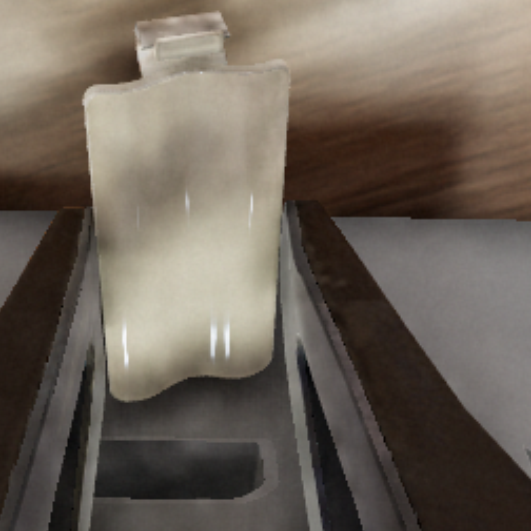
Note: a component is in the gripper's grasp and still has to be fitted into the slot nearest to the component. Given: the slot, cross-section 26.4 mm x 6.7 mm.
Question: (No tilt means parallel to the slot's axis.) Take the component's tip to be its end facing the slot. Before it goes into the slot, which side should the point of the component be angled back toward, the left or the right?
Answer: It should be angled back toward the left.

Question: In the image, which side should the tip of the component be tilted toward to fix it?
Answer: Left

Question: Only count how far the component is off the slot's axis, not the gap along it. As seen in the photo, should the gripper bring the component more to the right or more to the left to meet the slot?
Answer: It should bring it more to the left.

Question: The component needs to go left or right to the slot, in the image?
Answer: Left

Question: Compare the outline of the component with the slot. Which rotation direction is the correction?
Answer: Clockwise

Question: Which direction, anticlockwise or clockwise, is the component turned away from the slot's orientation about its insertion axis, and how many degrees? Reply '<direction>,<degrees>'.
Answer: anticlockwise,10

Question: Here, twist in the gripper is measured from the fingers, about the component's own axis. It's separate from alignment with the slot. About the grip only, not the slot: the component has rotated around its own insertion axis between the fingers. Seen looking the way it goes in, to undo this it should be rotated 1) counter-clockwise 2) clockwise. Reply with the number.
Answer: 2

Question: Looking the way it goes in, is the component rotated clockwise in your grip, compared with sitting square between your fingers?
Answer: No

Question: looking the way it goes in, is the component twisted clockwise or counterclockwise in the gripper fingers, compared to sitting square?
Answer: counterclockwise

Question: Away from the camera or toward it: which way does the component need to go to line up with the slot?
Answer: toward
